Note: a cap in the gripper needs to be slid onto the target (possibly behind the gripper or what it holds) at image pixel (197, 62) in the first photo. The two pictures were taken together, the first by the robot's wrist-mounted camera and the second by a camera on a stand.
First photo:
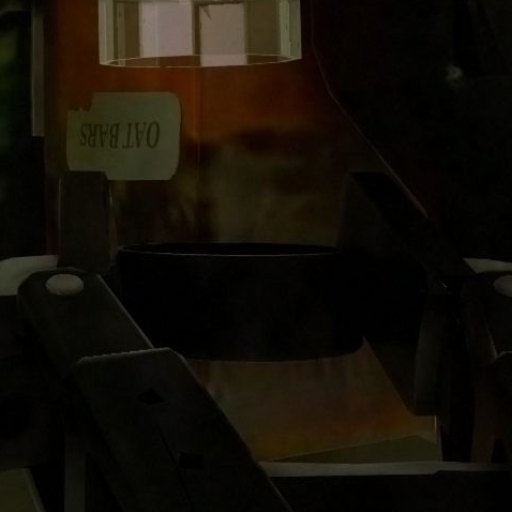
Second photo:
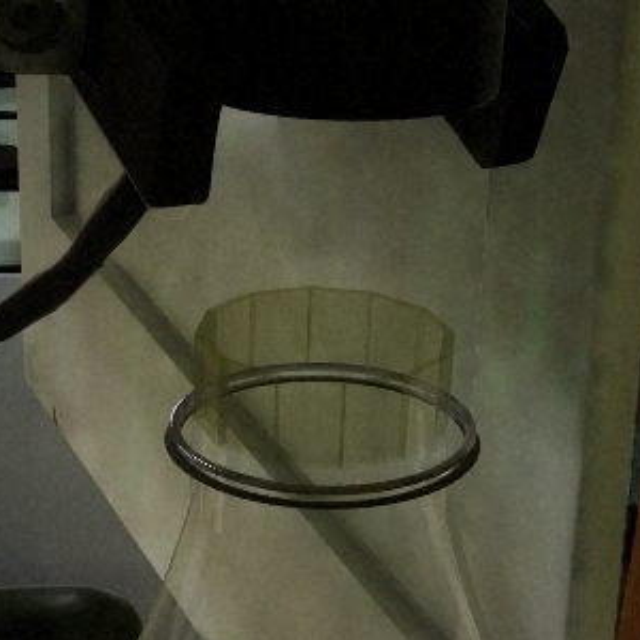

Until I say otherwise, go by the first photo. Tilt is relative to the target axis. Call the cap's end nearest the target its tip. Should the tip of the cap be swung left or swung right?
It should be swung right.

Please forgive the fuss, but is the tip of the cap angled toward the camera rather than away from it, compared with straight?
No

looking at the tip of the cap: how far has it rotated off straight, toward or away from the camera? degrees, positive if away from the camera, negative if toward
+3.1°

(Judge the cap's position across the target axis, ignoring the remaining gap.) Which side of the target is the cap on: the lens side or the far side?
the lens side

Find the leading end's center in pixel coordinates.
(229, 246)

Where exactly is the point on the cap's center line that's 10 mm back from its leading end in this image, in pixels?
(232, 309)

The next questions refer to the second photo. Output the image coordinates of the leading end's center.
(345, 89)

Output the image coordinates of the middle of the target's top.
(326, 331)

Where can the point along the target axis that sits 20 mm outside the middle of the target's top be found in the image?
(330, 182)

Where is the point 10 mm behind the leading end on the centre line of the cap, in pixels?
(347, 8)

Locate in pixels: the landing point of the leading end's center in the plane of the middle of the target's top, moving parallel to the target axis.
(338, 314)

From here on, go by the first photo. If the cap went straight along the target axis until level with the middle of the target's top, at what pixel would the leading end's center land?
(227, 60)

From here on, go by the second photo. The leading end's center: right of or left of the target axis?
right

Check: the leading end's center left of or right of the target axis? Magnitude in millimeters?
1.5 mm right

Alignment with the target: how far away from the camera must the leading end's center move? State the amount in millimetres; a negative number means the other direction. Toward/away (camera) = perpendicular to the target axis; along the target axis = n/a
-6.0

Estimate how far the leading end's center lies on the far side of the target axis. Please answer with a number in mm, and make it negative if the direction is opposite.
6.0

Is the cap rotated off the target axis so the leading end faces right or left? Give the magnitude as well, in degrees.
0.6 degrees right
